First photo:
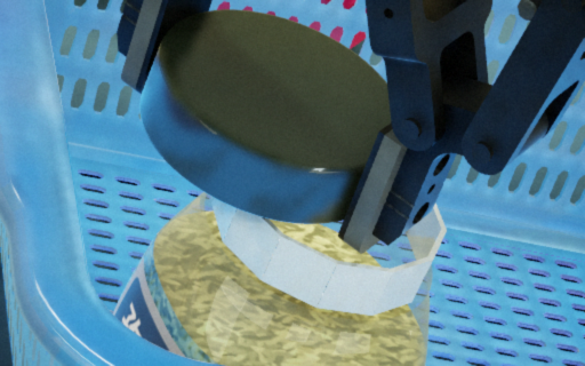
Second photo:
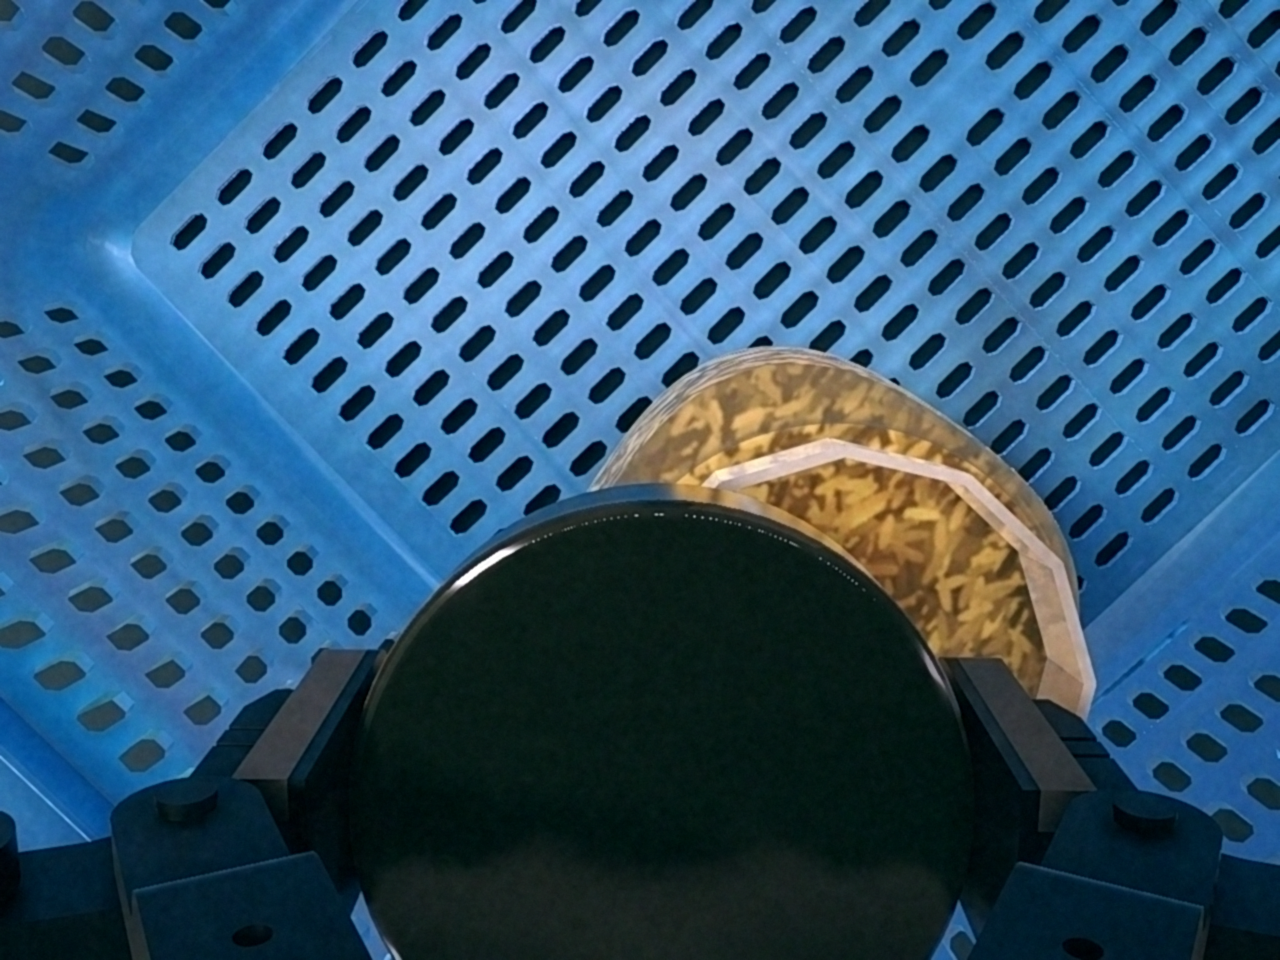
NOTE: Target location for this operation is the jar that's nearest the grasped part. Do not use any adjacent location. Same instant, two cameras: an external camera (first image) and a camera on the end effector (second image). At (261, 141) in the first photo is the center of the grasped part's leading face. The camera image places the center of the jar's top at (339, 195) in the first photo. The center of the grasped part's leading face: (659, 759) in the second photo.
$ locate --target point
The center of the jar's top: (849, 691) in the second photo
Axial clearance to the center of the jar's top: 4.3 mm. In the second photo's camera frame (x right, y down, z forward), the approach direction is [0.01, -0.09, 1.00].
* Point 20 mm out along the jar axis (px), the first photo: (368, 132)
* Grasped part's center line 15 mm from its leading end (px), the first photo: (281, 94)
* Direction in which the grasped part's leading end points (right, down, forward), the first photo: [-0.34, 0.76, 0.55]
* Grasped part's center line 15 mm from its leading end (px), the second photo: (660, 805)
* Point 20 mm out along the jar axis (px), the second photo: (878, 740)
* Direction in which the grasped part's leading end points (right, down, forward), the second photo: [0.01, -0.11, 0.99]
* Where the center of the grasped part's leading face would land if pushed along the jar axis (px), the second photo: (659, 748)
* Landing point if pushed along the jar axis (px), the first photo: (255, 154)
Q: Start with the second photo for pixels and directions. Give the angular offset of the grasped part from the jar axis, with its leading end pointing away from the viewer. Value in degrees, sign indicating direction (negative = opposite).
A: -1
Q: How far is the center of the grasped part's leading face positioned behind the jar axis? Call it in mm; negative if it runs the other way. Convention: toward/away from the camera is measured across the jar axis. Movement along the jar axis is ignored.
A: 0.6
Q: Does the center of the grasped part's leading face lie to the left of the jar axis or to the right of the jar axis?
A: Left
